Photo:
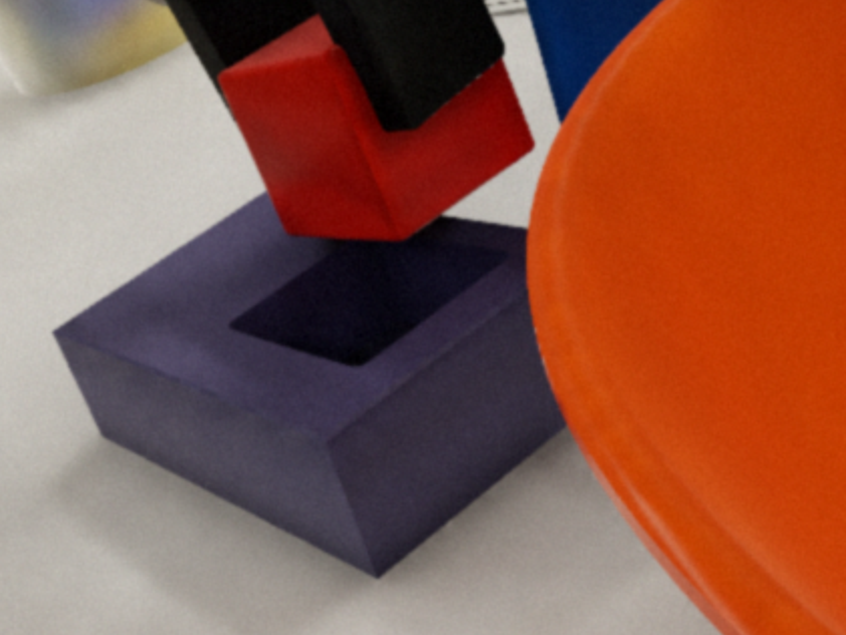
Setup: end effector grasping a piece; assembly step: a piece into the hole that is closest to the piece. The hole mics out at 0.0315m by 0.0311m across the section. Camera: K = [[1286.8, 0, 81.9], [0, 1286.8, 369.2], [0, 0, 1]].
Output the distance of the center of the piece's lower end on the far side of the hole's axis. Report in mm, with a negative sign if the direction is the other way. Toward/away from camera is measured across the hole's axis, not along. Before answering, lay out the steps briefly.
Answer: Lower end at (406, 195), hole at (362, 291)
Gap along the axis ≈ 4.3 mm
Pushed straight in, it lands at (414, 219)
Its miss has a component of 52.2 px further from the camera
Scale that way ≈ 2.77 px/mm
Offset = 52.2 / 2.77 = 18.8 mm
=> 18.8
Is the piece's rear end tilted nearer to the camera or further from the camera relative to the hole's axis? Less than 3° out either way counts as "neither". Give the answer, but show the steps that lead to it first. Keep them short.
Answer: If it were straight, the piece would be seen about 67° from end-on
It's seen about 72° from end-on
Its rear end leans 72 - 67 = 5° further from the camera, so its lower end points nearer to the camera
=> further
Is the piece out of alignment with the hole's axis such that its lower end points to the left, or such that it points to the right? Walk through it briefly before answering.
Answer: Lower end at (406, 195)
10 mm back along its center line: (384, 138)
If it were straight, that would be at (388, 138)
The difference has a component of 4.3 px to the left
At about 6.7 px/mm, that's 4.3 / 6.7 = 0.6 mm
Its rear end leans asin(0.6 / 10) = 3° that way, so its lower end points to the right
=> right
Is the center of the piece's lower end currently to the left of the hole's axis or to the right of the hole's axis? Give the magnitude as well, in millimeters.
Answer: 10.7 mm right
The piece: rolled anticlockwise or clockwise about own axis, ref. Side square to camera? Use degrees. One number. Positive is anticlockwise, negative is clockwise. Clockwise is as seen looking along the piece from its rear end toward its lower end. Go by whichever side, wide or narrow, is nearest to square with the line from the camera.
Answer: 35
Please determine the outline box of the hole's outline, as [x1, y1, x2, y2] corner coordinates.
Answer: [223, 227, 515, 369]
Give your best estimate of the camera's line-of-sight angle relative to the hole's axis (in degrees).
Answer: 64
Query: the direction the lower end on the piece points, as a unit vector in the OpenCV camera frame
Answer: [0.44, 0.84, 0.33]
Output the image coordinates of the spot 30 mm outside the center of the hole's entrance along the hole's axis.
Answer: (298, 109)
